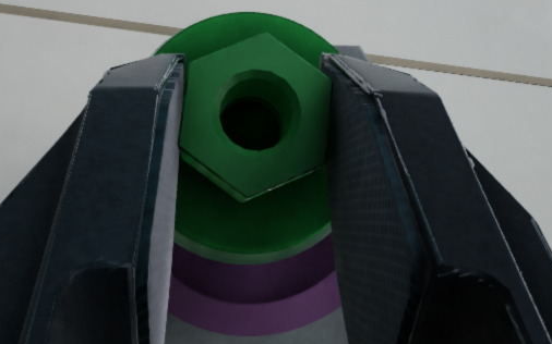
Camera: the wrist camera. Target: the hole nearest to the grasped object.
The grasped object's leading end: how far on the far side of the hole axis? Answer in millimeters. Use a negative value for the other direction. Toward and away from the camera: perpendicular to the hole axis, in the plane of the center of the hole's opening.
1.6
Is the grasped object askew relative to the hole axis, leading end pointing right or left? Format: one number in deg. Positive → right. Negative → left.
-5
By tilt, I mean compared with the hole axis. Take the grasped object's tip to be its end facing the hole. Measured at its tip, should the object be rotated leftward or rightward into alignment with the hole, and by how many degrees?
Rightward, 5°
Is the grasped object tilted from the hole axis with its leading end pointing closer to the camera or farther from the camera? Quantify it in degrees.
Farther, 22°
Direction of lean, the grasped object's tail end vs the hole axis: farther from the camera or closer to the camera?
Closer
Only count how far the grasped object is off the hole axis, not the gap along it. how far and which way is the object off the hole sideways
1.8 mm right
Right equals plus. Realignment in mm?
-1.8 mm
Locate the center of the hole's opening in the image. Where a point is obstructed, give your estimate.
[252, 185]
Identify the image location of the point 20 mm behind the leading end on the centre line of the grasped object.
[255, 115]
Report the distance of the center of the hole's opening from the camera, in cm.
12.7 cm
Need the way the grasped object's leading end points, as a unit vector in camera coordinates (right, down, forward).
[-0.06, 0.19, 0.98]
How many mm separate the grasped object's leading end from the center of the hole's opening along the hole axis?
16.7 mm
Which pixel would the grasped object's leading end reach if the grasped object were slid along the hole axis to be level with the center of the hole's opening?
[259, 174]
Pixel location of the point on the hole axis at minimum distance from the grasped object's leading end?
[238, 146]
